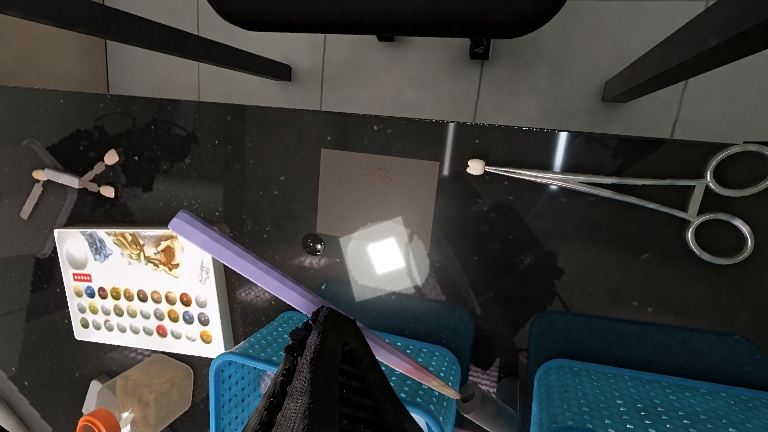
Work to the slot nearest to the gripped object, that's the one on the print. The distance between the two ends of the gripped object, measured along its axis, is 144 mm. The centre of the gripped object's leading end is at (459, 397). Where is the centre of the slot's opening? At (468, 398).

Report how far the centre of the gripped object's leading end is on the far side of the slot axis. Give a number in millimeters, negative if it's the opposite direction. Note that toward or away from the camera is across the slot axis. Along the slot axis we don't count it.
3.5
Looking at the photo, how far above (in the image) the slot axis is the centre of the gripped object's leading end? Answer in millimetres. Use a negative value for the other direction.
-2.1
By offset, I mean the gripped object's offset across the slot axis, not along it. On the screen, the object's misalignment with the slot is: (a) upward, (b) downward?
(b) downward
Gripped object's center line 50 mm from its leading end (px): (383, 350)
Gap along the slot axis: 1.6 mm
